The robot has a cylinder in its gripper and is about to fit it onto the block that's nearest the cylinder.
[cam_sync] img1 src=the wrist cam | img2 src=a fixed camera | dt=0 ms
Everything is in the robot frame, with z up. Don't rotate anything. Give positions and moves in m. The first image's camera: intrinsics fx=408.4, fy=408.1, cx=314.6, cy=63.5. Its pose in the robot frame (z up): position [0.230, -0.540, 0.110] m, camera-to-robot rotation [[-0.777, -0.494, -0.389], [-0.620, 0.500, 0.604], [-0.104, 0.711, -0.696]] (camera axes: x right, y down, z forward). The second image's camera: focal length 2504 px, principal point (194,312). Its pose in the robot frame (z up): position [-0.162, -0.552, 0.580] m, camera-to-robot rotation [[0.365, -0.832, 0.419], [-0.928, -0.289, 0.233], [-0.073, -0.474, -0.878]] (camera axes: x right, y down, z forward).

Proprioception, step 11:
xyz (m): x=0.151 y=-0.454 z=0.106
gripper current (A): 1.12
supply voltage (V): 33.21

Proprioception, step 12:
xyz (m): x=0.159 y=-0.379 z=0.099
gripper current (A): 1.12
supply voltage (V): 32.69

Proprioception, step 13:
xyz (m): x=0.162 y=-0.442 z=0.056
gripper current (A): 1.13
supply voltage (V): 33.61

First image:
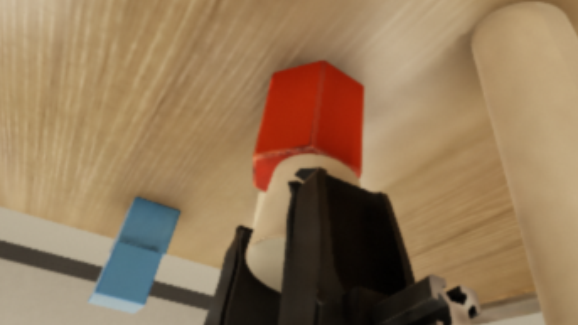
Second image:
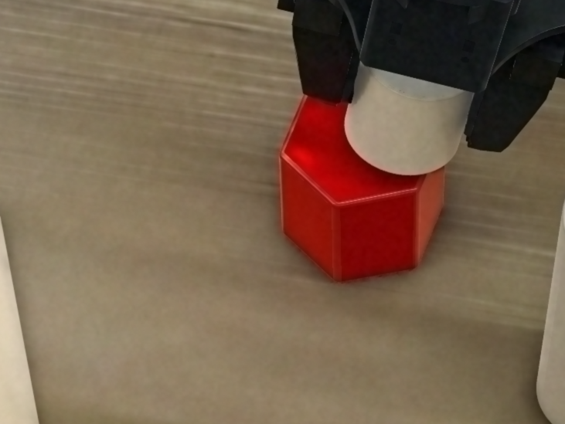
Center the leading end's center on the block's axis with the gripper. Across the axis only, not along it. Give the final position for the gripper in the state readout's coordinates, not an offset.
x=0.160 y=-0.432 z=0.056
